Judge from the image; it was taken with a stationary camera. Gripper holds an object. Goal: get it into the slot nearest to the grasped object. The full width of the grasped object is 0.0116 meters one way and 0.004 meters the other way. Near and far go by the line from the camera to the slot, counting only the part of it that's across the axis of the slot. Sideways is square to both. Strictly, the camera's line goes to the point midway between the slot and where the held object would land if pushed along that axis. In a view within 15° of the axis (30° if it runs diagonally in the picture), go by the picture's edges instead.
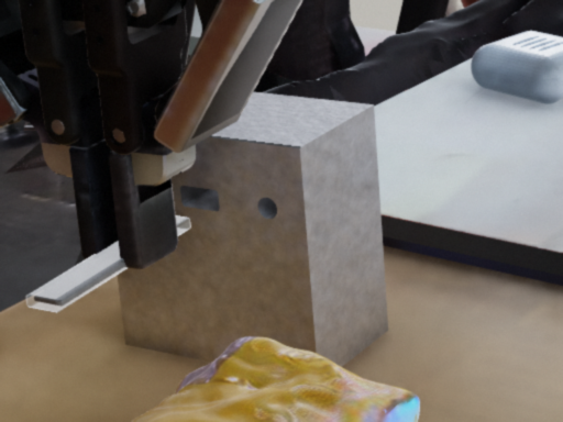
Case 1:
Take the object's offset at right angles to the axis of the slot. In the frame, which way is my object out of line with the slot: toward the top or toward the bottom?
bottom
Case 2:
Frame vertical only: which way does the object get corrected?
Toward the top
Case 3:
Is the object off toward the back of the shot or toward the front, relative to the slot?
Toward the back
